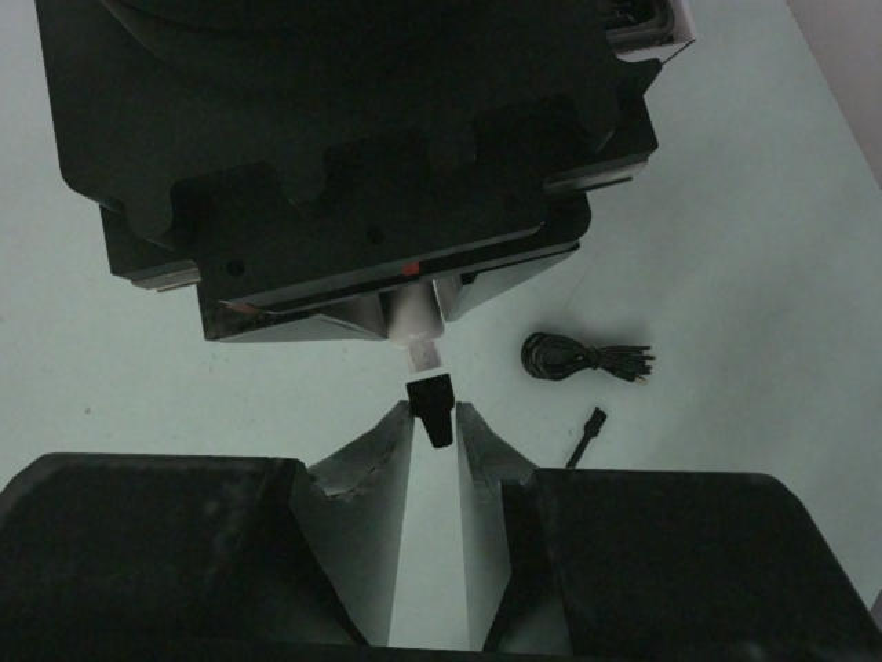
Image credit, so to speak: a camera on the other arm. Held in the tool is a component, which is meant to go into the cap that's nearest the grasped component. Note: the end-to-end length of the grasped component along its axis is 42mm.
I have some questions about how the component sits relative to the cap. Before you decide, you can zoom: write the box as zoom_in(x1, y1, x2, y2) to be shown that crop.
zoom_in(350, 270, 490, 410)
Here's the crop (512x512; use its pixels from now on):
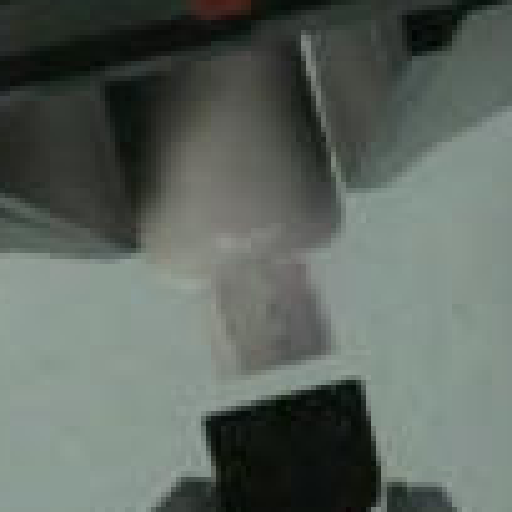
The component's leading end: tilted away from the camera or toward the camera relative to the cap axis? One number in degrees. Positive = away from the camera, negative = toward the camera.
-0.2
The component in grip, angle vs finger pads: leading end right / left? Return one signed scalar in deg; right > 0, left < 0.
1.1
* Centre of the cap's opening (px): (280,396)
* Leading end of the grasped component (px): (278,368)
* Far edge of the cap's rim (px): (280,395)
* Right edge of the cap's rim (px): (348,379)
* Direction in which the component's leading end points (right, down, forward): [0.25, 0.96, -0.09]
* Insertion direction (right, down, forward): [0.24, 0.97, -0.09]
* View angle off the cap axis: 88.9°
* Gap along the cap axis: 3 mm
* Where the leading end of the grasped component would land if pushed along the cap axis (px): (285,395)
